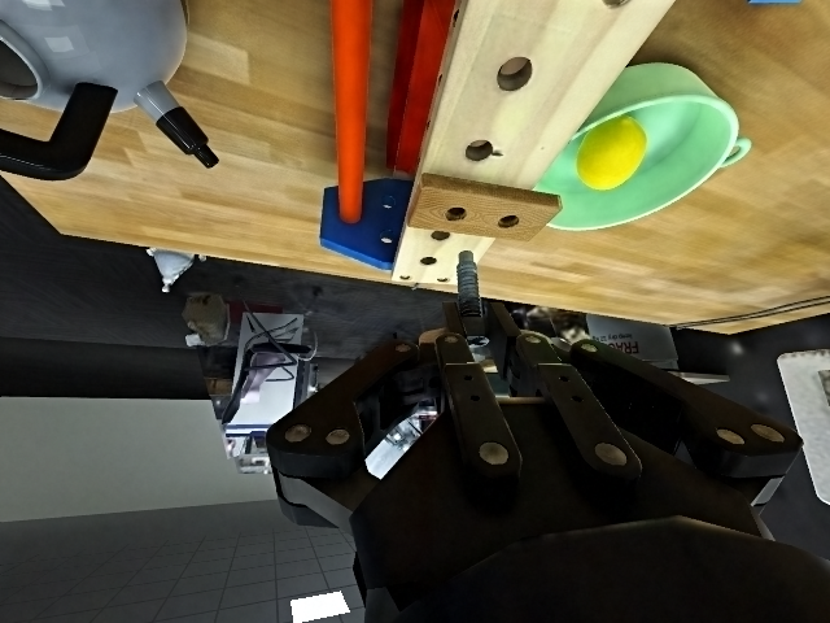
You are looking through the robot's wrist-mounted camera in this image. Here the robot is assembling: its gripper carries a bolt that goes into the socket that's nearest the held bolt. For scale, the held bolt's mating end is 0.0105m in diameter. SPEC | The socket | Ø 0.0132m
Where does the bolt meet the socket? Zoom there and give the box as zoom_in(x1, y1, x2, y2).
zoom_in(370, 150, 570, 350)
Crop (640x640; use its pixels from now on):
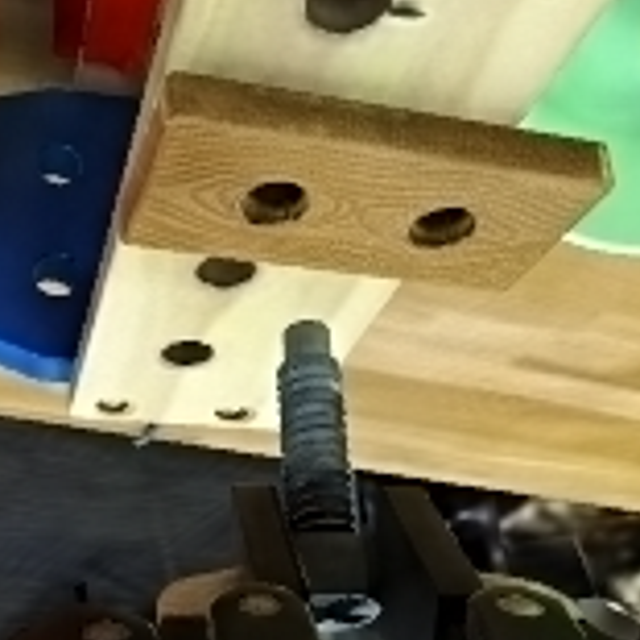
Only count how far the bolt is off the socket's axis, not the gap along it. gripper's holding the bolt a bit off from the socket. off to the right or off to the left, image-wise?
to the right
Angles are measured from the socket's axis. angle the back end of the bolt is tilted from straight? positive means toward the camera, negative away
+5°
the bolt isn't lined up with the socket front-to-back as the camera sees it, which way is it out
forward, toward the camera
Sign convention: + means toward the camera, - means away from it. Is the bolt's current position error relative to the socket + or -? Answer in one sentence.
The error is +.
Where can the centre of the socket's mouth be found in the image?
[274, 204]
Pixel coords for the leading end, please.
[306, 332]
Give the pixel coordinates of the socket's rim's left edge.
[240, 208]
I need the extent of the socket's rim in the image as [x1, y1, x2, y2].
[240, 183, 308, 225]
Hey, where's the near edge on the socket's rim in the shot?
[273, 183]
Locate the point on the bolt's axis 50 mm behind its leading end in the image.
[325, 600]
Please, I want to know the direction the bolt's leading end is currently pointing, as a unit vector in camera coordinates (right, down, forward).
[0.00, -0.91, 0.42]
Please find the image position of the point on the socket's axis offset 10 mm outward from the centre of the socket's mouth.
[277, 248]
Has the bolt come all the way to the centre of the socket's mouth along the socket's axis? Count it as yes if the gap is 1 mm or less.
No
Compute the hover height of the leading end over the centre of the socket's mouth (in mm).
33.1 mm
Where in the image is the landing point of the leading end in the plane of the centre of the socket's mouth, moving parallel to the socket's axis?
[294, 174]
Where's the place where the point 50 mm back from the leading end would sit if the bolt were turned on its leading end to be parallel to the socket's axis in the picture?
[327, 608]
